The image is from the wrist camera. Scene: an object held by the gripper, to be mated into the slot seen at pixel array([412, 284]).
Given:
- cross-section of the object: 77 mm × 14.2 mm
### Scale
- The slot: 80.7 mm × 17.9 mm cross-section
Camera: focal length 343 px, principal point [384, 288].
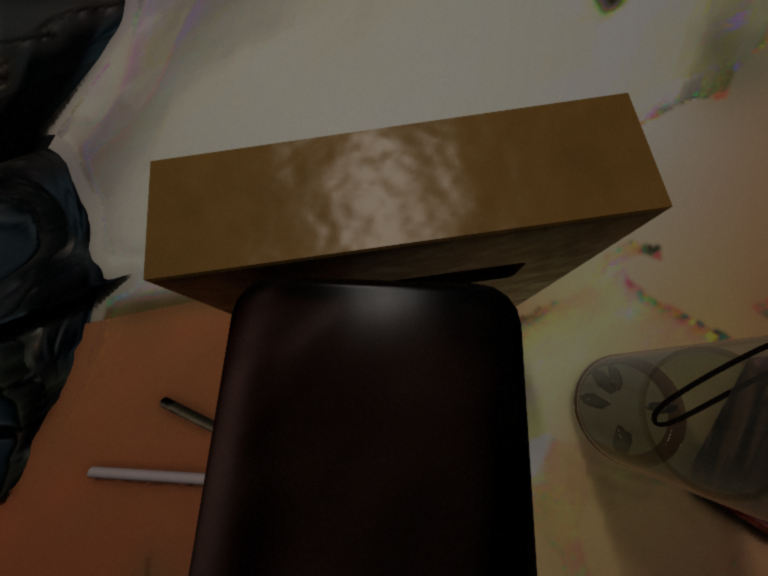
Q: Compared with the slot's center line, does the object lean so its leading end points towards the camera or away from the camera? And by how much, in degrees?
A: 0.8° away
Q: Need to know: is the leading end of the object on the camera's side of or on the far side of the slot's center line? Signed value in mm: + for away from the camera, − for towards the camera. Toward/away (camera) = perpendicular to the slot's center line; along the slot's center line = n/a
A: -29.5
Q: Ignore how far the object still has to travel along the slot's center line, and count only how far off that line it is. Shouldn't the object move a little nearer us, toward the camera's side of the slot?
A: No
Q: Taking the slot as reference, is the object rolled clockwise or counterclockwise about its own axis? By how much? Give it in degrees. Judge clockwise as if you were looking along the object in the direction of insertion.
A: 0.9° clockwise
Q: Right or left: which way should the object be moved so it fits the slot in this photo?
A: right
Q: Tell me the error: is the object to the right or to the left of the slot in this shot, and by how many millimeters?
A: To the left, 11.3 millimeters
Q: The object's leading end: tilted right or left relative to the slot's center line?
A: right
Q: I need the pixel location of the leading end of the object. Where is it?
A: [377, 285]
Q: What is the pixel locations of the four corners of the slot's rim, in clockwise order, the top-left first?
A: [298, 293], [527, 262], [511, 276], [311, 304]
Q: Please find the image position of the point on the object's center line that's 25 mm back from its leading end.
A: [372, 374]
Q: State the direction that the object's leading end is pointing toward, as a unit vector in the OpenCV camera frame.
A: [0.04, -0.96, 0.27]
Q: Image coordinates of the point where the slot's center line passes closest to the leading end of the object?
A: [414, 301]
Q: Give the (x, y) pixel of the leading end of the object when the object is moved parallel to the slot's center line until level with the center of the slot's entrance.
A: [374, 263]
